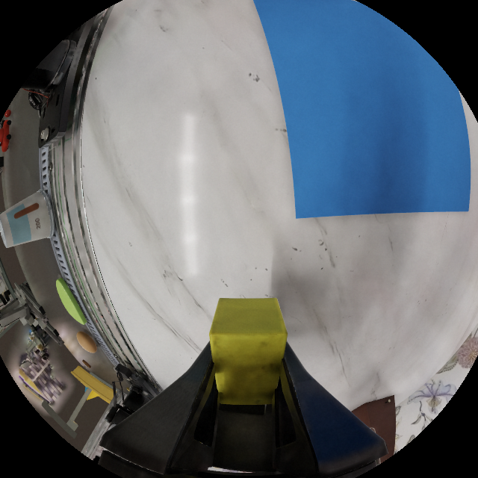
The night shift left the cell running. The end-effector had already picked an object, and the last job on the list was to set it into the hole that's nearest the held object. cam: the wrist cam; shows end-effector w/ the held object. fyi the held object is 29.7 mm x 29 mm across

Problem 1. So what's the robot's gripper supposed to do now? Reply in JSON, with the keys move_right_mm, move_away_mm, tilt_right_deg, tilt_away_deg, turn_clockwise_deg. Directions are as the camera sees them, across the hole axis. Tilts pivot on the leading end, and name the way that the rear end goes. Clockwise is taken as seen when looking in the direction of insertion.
{"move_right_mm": -2.9, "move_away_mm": -0.2, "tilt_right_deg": -1, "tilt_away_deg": -10, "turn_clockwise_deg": 7}

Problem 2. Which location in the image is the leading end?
(246, 386)

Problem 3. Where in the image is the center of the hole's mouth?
(242, 391)

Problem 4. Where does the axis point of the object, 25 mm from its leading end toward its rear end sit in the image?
(247, 362)

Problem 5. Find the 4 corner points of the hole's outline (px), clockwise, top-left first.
(222, 369), (268, 374), (265, 415), (211, 408)

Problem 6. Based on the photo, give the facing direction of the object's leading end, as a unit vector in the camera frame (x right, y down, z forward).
[0.01, 0.98, 0.19]

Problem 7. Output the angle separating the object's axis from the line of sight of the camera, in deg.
33 degrees

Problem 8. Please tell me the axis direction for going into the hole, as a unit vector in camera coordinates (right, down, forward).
[0.03, 0.93, 0.36]

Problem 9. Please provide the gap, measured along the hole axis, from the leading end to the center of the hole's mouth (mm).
9.8 mm

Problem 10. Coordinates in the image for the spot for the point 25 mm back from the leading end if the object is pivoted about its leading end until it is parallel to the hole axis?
(246, 368)

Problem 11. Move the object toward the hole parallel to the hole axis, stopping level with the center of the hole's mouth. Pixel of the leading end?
(246, 391)
